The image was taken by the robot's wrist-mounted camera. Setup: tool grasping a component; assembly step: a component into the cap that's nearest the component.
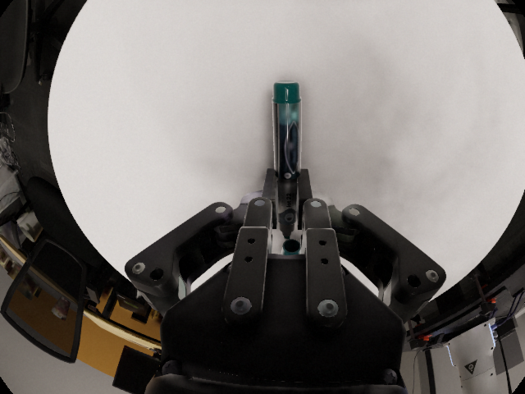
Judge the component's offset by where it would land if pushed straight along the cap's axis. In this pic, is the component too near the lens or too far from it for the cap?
Too near

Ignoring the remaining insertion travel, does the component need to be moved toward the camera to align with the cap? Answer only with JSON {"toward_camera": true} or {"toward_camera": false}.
{"toward_camera": false}

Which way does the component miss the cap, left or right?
left

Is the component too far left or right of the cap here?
left
